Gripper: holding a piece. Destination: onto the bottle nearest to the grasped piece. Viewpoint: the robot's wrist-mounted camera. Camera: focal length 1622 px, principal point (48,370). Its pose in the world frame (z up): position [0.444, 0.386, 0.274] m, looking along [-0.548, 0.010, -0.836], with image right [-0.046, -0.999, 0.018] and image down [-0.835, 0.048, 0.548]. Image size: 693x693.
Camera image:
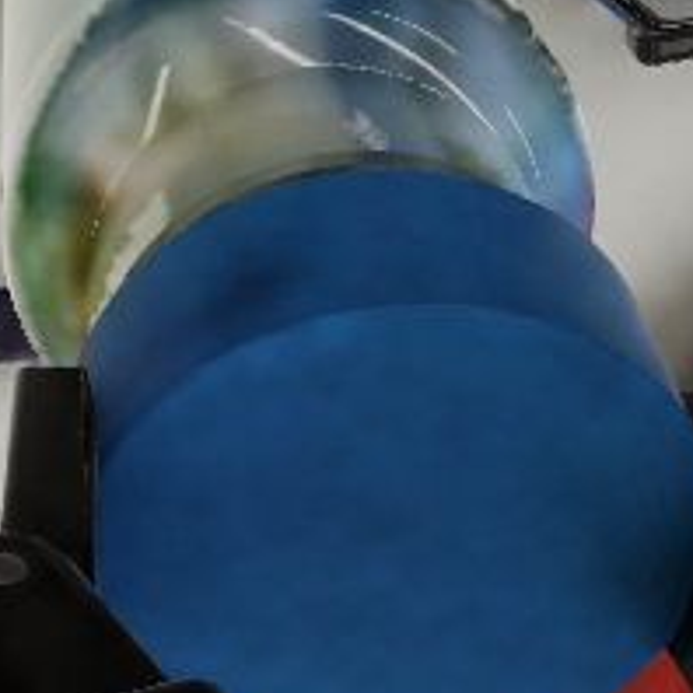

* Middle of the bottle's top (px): (338,373)
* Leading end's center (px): (355,421)
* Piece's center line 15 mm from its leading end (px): (377,518)
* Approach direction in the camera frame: [-0.02, -0.55, 0.84]
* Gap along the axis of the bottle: 7 mm
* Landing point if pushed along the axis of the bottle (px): (343,383)
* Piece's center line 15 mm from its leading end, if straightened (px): (382,511)
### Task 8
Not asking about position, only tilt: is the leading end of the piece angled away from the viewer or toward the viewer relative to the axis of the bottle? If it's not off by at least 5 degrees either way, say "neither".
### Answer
neither
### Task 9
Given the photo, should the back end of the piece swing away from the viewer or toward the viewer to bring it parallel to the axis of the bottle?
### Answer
Toward
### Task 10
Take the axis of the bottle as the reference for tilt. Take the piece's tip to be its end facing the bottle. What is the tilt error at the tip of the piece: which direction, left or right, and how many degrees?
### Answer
Right, 3°
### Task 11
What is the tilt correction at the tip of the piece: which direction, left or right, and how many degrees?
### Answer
Left, 3°
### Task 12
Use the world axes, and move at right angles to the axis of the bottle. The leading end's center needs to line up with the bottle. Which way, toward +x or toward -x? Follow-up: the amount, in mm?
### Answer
1 mm +x
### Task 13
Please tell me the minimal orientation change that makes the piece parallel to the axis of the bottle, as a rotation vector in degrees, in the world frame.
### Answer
[2, 3, 0]
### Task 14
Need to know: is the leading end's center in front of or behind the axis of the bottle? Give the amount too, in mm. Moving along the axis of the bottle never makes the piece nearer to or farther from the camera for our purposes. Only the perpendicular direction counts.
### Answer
1 mm behind
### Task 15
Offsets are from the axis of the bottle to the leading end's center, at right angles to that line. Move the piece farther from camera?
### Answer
No
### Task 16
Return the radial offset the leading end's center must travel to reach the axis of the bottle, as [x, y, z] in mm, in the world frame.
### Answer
[1.3, 0.6, 0.0]
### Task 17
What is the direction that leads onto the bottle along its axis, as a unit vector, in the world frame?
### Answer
[0.00, 0.00, -1.00]
